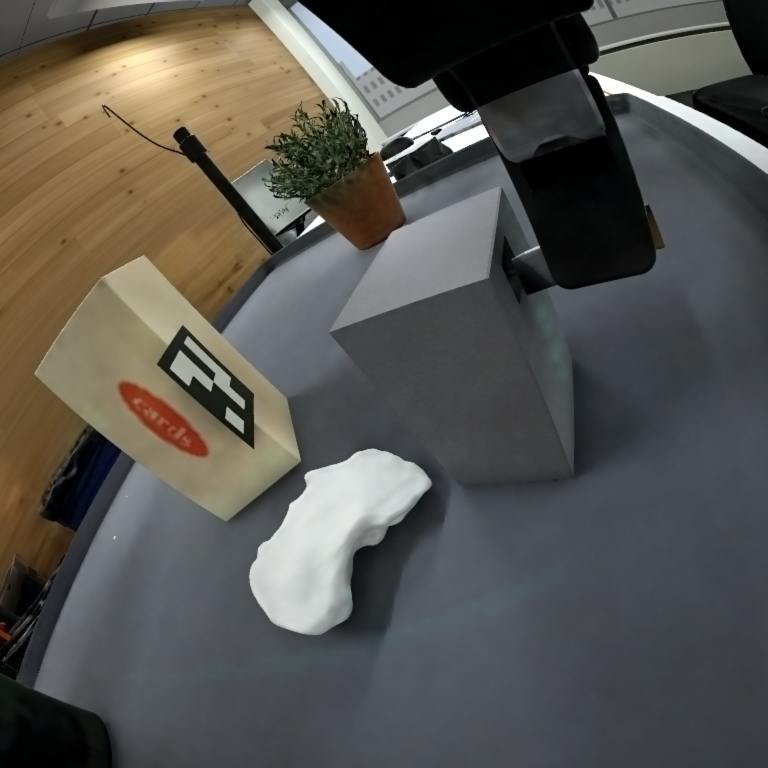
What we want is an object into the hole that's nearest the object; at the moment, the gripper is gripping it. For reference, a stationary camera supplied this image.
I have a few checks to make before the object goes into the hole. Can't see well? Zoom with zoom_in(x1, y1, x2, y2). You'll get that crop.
zoom_in(450, 160, 680, 390)
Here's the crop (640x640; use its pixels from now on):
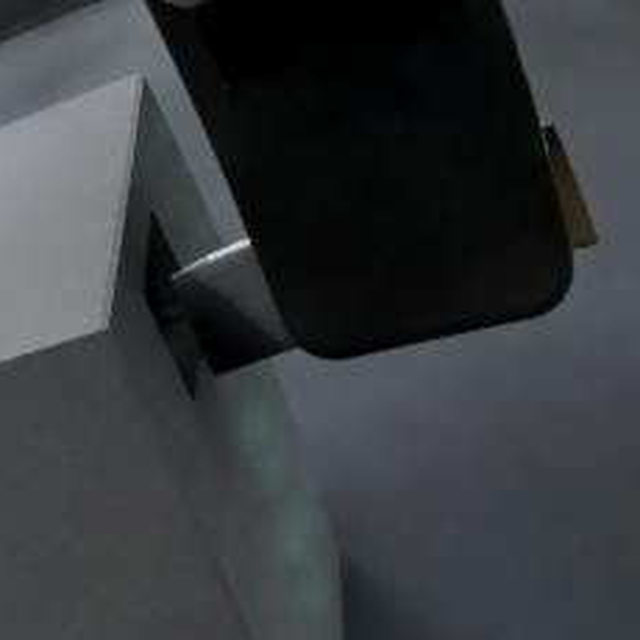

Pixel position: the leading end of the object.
x=210, y=313

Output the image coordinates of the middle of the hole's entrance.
x=173, y=302

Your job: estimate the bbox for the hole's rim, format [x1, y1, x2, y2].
[142, 206, 198, 407]

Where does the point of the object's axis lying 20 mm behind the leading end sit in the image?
x=432, y=228

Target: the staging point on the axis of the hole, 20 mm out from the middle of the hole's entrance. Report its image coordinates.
x=402, y=236

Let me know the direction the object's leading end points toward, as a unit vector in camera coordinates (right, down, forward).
[-0.70, 0.22, 0.68]

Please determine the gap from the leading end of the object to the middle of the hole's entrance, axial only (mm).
2.7 mm

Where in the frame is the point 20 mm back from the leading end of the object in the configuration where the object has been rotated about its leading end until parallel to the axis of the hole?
x=440, y=249

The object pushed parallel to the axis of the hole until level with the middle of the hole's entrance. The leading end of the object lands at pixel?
x=181, y=321

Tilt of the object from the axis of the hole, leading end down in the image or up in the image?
down

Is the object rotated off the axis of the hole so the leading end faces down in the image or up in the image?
down

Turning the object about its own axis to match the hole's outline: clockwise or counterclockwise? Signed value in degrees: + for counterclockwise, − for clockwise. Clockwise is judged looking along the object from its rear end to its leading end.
23

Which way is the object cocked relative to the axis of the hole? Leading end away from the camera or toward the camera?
away

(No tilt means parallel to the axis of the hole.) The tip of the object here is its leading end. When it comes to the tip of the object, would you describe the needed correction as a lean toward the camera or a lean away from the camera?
Toward

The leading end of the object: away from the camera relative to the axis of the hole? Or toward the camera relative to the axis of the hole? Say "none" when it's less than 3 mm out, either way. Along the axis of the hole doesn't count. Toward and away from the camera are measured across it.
none
